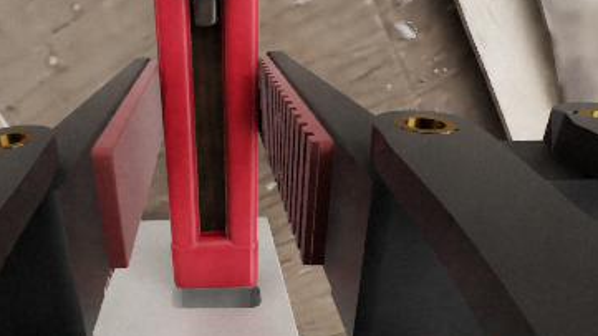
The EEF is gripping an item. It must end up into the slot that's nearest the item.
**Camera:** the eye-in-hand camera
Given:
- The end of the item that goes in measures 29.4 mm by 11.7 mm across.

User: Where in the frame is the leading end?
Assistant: [215, 281]

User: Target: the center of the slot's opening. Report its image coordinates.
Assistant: [215, 295]

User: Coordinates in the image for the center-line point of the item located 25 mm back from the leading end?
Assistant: [213, 219]

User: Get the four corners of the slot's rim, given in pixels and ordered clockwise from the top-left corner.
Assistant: [172, 284], [258, 283], [262, 307], [169, 308]

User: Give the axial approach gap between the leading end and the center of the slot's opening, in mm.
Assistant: 1.0

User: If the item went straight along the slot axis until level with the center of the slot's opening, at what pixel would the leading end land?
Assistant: [215, 284]

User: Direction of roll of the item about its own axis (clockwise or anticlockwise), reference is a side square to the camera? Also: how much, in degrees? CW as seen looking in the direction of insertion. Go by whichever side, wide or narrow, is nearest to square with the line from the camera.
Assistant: 0 deg

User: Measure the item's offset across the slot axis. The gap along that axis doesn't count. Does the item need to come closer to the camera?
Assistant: Yes.

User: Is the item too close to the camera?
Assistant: No.

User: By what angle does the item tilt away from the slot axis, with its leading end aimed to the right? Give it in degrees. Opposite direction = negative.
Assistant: -1

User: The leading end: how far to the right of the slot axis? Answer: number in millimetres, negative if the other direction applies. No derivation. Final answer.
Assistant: +0.2

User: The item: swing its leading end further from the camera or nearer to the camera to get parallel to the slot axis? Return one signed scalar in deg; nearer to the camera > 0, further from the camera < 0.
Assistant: +1

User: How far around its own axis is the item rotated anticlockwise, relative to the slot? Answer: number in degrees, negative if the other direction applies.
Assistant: +1

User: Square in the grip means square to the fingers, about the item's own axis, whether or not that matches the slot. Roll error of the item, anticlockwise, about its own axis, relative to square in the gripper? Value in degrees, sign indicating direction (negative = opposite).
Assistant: 0
